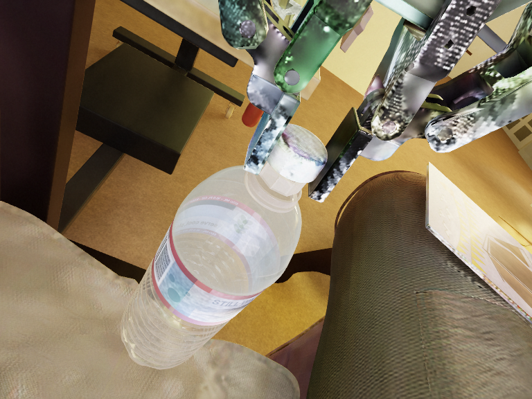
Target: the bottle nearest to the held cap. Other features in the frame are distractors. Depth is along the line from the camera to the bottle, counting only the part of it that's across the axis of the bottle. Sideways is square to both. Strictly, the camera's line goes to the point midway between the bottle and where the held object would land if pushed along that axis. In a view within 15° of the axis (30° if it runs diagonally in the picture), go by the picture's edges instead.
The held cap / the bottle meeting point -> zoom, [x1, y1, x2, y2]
[240, 100, 340, 200]
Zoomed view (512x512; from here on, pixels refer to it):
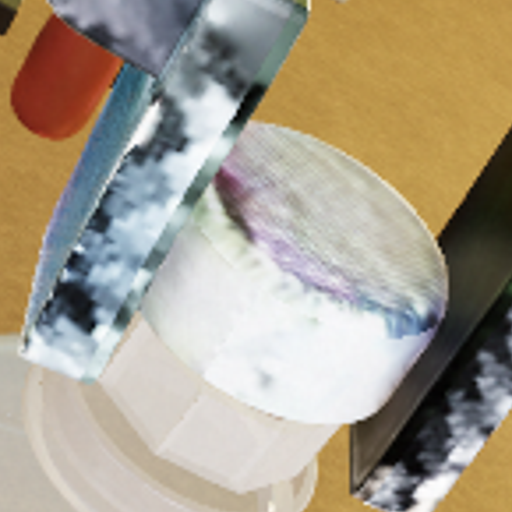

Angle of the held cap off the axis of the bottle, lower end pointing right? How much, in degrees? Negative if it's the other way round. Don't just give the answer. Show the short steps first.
Lower end at (260, 310)
10 mm back along its center line: (317, 224)
If it were straight, that would be at (325, 227)
The difference has a component of 7.8 px left
At about 12.1 px/mm, that's 7.8 / 12.1 = 0.6 mm
Its upper end leans asin(0.6 / 10) = 3° that way, so its lower end points right
Answer: 3

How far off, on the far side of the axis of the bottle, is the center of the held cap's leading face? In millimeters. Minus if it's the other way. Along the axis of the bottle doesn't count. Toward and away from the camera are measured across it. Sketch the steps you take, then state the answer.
Lower end at (260, 310), bottle at (246, 340)
Gap along the axis ≈ 1.7 mm
Pushed straight on, it lands at (249, 324)
Its miss has a component of 15.2 px away from the camera
Scale that way ≈ 5.98 px/mm
Offset = 15.2 / 5.98 = 2.5 mm
Answer: 2.5
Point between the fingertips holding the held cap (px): (225, 369)
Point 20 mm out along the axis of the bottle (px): (381, 167)
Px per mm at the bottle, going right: 11.7
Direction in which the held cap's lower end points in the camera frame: [-0.42, 0.64, 0.64]
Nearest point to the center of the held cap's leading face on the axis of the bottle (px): (257, 327)
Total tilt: 4 deg
